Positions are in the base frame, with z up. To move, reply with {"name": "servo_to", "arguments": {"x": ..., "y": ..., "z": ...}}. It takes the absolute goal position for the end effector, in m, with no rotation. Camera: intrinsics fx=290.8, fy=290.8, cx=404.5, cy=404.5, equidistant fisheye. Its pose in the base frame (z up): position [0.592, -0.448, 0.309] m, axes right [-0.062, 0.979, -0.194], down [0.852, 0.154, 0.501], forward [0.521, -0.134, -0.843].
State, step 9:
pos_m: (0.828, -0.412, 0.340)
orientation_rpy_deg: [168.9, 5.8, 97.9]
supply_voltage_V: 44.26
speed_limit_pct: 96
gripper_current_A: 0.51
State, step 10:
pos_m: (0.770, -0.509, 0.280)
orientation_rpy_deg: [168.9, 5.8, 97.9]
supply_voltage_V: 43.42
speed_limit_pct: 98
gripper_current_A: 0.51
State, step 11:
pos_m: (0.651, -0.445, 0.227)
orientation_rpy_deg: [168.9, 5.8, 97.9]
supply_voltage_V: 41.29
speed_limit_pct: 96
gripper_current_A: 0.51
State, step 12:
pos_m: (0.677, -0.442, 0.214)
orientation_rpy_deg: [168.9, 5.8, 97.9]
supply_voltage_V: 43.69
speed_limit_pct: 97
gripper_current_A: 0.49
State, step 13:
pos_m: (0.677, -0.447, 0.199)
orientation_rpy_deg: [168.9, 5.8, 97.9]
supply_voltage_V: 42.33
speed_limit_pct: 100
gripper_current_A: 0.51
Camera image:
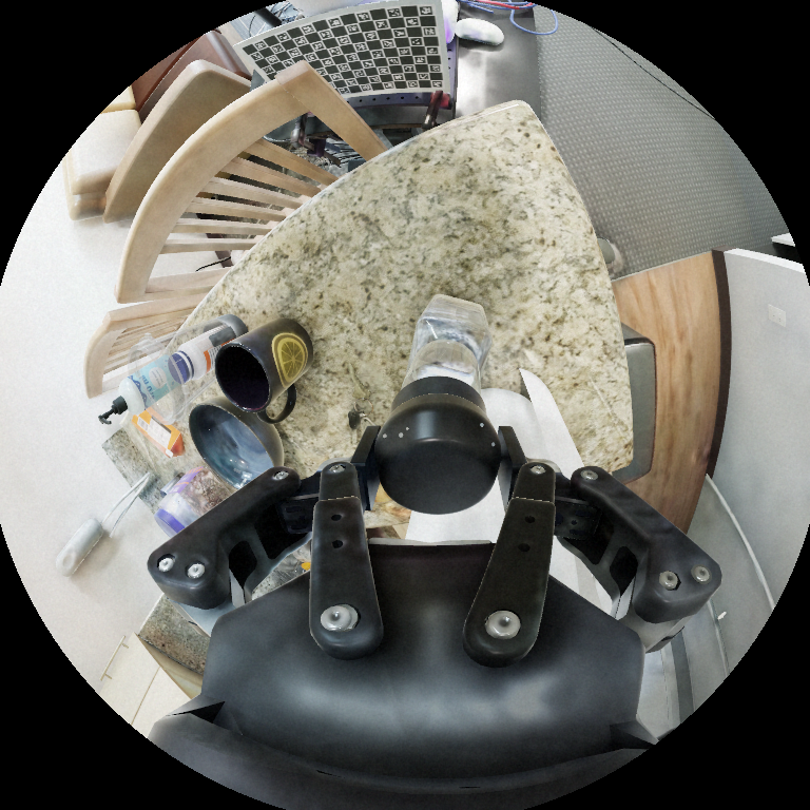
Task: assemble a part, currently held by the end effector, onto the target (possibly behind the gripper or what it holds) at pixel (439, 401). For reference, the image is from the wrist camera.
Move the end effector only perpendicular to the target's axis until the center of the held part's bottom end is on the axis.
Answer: {"name": "servo_to", "arguments": {"x": 0.677, "y": -0.448, "z": 0.199}}
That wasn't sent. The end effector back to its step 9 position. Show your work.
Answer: Now at (0.677, -0.447, 0.199)
Move by (0.151, 0.035, 0.141)
x: 0.677 + 0.151 = 0.828
y: -0.447 + 0.035 = -0.412
z: 0.199 + 0.141 = 0.340
Answer: {"name": "servo_to", "arguments": {"x": 0.828, "y": -0.412, "z": 0.340}}
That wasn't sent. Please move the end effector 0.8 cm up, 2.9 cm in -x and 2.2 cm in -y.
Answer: {"name": "servo_to", "arguments": {"x": 0.648, "y": -0.469, "z": 0.207}}
